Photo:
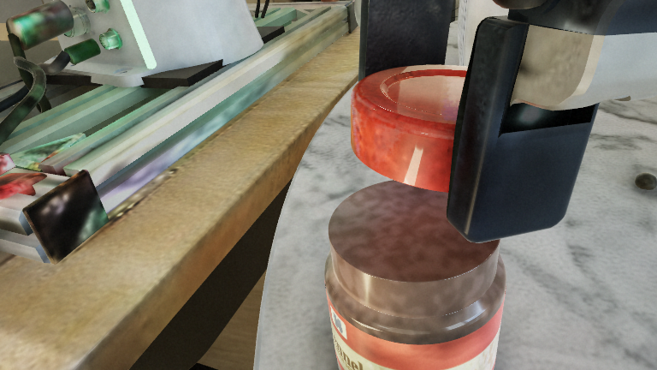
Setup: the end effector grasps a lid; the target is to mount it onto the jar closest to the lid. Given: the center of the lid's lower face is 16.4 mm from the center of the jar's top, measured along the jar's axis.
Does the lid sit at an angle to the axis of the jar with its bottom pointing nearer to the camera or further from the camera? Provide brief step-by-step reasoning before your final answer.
Bottom at (446, 144)
10 mm back along its center line: (453, 102)
If it were straight, that would be at (448, 103)
The difference has a component of 0.9 px further from the camera
At about 1.77 px/mm, that's 0.9 / 1.77 = 0.5 mm
Its rear end leans asin(0.5 / 10) = 3° that way, so its bottom points nearer to the camera
Final answer: Nearer
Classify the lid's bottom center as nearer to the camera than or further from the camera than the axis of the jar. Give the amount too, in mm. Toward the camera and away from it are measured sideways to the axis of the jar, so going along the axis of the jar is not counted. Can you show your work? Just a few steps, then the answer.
Bottom at (446, 144), jar at (411, 221)
Gap along the axis ≈ 16.4 mm
Pushed straight on, it lands at (444, 204)
Its miss has a component of 18.4 px further from the camera
Scale that way ≈ 2.42 px/mm
Offset = 18.4 / 2.42 = 7.6 mm
Final answer: Further, 7.6 mm
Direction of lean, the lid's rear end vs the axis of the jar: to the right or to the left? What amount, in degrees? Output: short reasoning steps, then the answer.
Bottom at (446, 144)
10 mm back along its center line: (453, 102)
If it were straight, that would be at (448, 103)
The difference has a component of 5.0 px to the right
At about 4.8 px/mm, that's 5.0 / 4.8 = 1.0 mm
Its rear end leans asin(1.0 / 10) = 6° that way, so its bottom points to the left
Final answer: Right, 6 deg
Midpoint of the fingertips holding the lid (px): (437, 178)
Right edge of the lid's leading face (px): (549, 153)
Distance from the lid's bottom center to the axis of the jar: 10.9 mm
